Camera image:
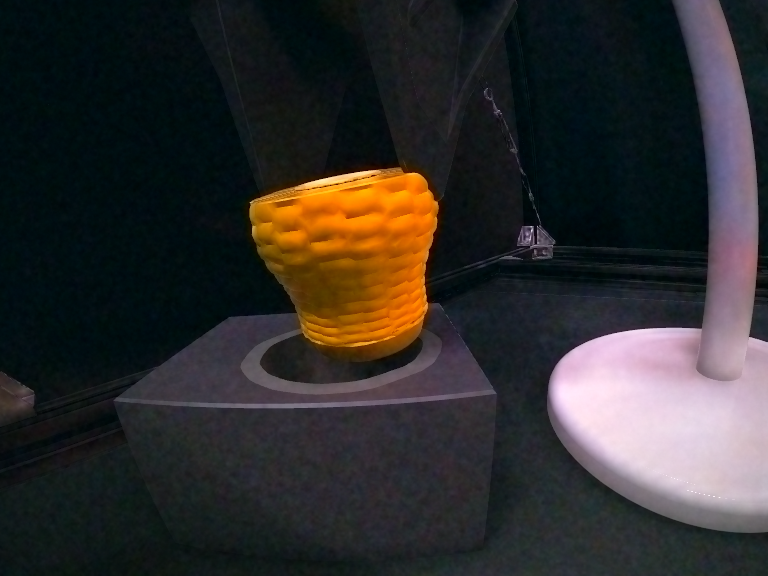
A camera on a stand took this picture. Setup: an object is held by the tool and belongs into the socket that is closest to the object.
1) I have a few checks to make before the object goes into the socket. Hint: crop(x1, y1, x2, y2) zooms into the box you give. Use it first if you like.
crop(150, 50, 560, 460)
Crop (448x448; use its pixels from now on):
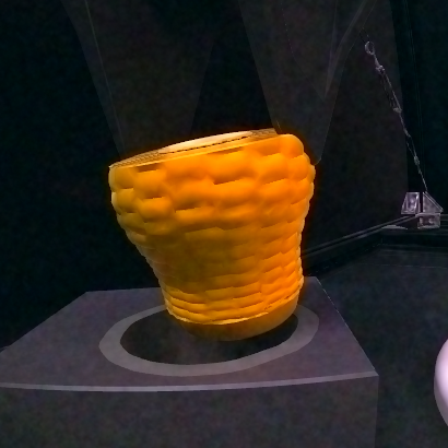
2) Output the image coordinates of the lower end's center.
(238, 309)
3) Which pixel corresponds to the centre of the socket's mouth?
(208, 326)
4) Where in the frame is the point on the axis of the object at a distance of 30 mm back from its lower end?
(210, 170)
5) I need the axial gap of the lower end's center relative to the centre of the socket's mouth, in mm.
2.6 mm
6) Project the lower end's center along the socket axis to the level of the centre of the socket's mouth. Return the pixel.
(239, 320)
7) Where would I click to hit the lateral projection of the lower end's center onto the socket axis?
(207, 315)
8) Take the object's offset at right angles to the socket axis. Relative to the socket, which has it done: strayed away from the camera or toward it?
away
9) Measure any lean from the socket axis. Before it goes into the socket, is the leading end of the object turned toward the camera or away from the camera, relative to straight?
away
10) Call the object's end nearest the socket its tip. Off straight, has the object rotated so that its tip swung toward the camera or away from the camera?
Away from the camera
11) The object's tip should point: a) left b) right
a
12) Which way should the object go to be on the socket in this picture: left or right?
left
